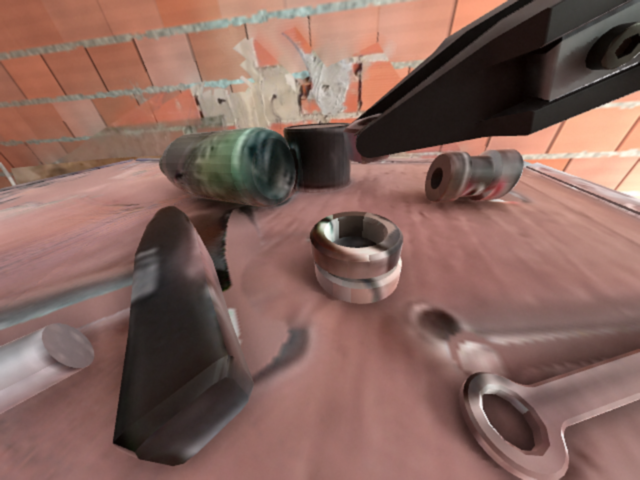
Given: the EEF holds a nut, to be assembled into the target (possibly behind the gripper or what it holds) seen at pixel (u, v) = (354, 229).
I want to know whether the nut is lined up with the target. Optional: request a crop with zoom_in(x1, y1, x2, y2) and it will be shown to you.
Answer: zoom_in(300, 50, 530, 280)
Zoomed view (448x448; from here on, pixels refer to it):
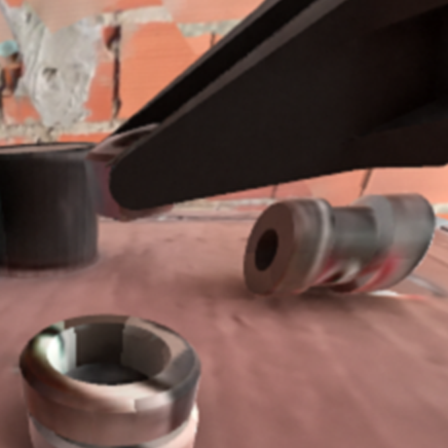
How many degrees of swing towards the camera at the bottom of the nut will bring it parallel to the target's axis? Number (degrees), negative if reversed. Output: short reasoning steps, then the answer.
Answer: If it were straight, the nut would be seen about 79° from end-on
It's seen about 71° from end-on
Its top leans 79 - 71 = 8° closer to the camera, so its bottom points farther from the camera
Final answer: 8
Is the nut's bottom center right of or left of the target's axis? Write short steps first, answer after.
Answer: Bottom at (141, 204), target at (107, 350)
Gap along the axis ≈ 28.9 mm
Pushed straight in, it lands at (129, 350)
Its miss has a component of 22.2 px right
Scale that way ≈ 4.81 px/mm
Offset = 22.2 / 4.81 = 4.6 mm
Final answer: Right
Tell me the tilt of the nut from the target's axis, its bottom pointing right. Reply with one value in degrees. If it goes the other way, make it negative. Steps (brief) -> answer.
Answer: Bottom at (141, 204)
10 mm back along its center line: (134, 138)
If it were straight, that would be at (147, 134)
The difference has a component of 12.9 px left
At about 6.73 px/mm, that's 12.9 / 6.73 = 1.9 mm
Its top leans asin(1.9 / 10) = 11° that way, so its bottom points right
Final answer: 11
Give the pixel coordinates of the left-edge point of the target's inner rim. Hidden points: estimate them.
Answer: (48, 347)
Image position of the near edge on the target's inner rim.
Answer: (103, 385)
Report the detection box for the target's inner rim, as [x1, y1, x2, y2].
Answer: [48, 322, 168, 385]
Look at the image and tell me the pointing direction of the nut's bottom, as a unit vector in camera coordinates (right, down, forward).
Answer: [0.28, 0.74, 0.62]
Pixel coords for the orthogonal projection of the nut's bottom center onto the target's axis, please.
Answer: (113, 205)
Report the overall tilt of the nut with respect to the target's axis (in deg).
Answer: 14 deg
